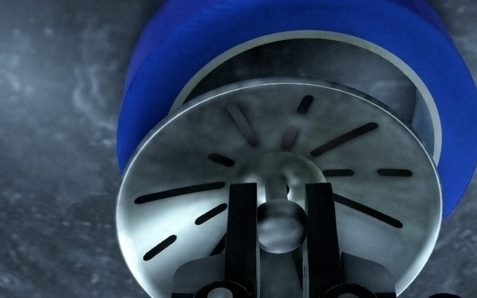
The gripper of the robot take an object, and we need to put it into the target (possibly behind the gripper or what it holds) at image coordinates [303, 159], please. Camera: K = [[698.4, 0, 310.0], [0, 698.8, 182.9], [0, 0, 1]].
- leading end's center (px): (279,189)
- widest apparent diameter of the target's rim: 267 px
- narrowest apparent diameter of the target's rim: 216 px
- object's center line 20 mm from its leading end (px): (283,233)
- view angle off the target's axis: 37 deg
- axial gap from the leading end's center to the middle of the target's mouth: 8.9 mm
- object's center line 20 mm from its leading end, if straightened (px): (283,237)
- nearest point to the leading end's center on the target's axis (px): (305,178)
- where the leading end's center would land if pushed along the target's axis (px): (277,170)
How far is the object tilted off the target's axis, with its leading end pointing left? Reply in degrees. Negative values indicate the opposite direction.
0
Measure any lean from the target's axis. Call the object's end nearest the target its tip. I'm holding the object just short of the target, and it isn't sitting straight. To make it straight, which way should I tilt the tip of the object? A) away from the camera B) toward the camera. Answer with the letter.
B
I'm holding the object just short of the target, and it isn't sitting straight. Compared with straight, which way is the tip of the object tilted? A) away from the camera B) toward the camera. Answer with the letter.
A
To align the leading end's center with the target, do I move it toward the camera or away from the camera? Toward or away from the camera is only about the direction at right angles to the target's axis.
toward
